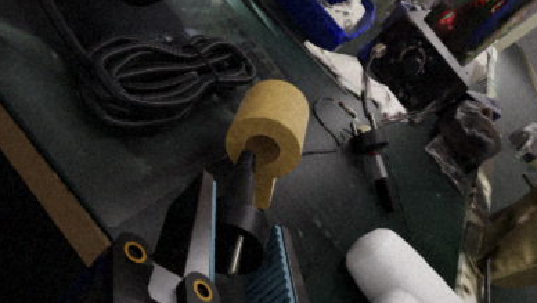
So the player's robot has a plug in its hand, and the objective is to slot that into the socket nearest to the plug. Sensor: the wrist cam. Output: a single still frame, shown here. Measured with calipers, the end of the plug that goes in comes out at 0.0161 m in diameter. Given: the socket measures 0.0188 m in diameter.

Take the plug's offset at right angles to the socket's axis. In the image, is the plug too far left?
Yes
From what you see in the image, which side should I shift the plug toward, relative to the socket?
The right
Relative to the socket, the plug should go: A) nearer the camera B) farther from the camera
A
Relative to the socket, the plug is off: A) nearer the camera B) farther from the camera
B
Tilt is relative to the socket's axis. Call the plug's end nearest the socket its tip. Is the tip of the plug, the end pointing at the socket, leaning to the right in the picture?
No
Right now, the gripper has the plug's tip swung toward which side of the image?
Left
